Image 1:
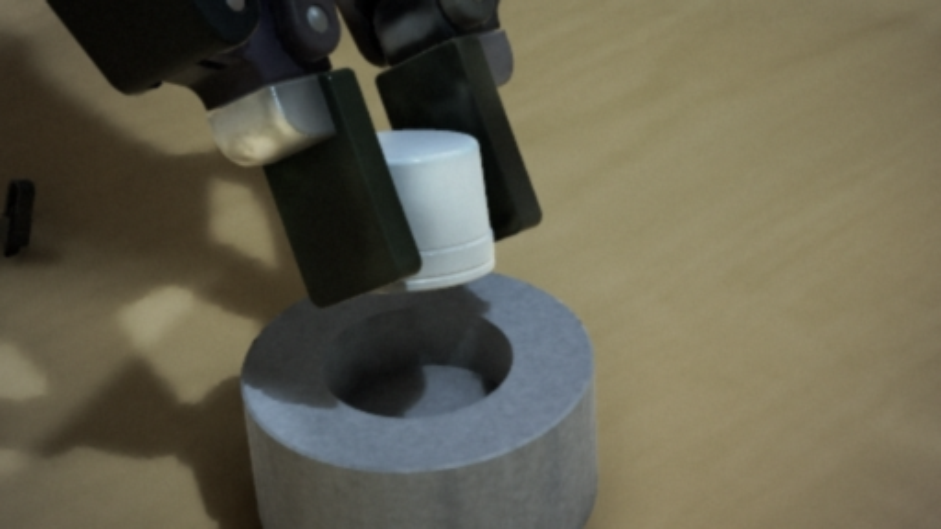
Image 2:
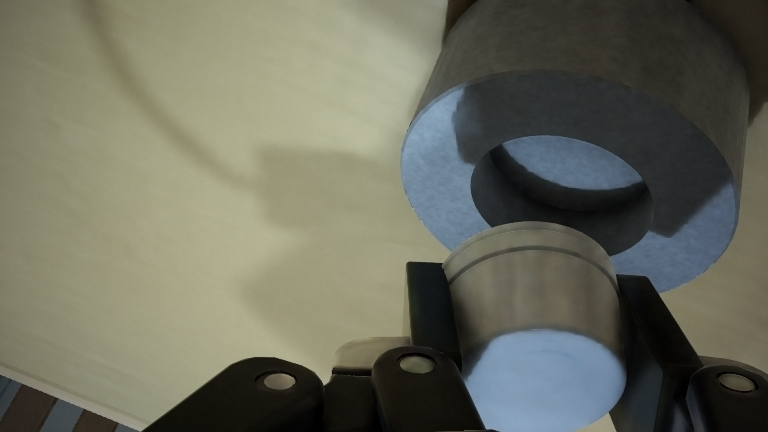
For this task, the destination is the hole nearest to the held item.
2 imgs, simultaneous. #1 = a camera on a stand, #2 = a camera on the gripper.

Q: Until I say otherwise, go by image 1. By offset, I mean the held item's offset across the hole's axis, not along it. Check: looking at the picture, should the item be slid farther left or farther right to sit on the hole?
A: Farther right
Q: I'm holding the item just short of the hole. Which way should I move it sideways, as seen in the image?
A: Right.
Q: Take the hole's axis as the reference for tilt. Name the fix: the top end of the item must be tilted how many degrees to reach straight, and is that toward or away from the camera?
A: 19 degrees toward the camera
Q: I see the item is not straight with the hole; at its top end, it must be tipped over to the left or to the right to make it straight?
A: It must be tipped to the left.
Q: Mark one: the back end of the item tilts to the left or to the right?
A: right
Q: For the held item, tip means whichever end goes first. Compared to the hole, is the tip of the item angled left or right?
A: Left.
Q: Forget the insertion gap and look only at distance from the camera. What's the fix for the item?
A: Move it away from the camera.
